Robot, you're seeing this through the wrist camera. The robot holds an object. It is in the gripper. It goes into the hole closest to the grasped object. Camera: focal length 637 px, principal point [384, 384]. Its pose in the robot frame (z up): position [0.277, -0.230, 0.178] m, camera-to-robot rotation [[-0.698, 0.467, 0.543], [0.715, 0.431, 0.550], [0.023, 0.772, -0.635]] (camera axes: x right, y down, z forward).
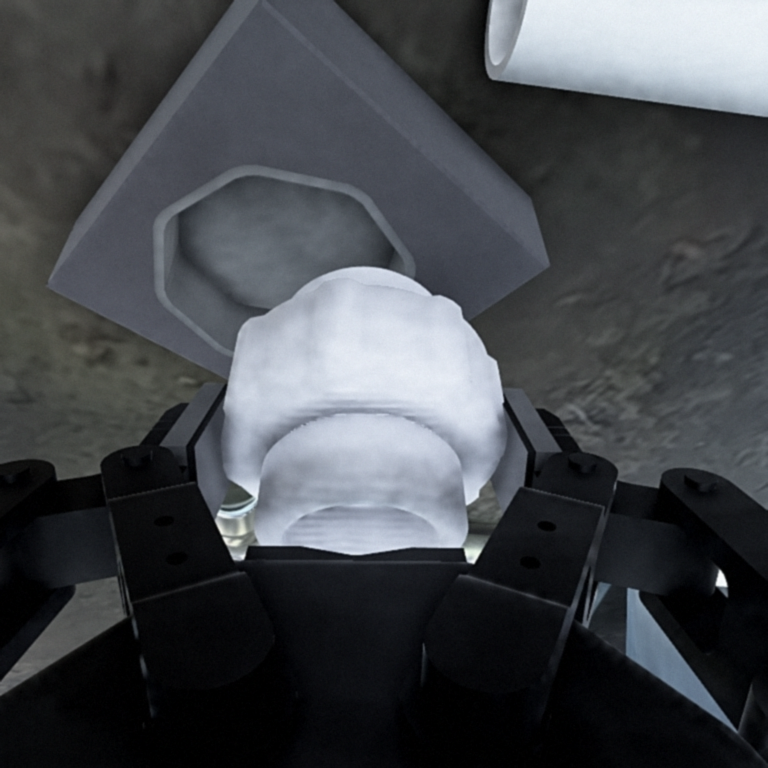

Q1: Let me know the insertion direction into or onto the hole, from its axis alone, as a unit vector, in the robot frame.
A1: [0.00, 0.00, -1.00]

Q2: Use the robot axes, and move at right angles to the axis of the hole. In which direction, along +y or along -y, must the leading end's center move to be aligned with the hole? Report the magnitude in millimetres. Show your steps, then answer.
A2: Move right ≈ -22.5 mm, along [-0.61, 0.79, 0.00]
Move farther from the camera ≈ 2.0 mm, along [0.79, 0.61, 0.00]
y: -22.5 × 0.79 + 2.0 × 0.61 = -16.6 mm
Final answer: -y, 16.6 mm

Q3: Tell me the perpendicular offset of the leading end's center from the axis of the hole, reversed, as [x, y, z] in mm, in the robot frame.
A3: [15.4, -16.5, 0.0]

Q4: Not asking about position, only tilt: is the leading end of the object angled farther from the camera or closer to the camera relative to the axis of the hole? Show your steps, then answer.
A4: If it were straight, the object would be seen about 45° from end-on
It's seen about 43° from end-on
Its rear end leans 45 - 43 = 2° closer to the camera, so its leading end points farther from the camera
Final answer: Farther

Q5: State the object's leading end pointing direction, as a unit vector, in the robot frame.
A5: [0.03, 0.04, -1.00]

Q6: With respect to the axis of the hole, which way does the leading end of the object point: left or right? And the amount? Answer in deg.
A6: Right, 1°
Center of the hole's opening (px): [284, 282]
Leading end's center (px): [364, 325]
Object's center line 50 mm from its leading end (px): [362, 483]
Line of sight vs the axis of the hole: 42°
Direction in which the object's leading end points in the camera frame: [-0.01, -0.74, 0.67]
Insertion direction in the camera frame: [-0.02, -0.77, 0.63]
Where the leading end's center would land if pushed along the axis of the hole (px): [363, 282]
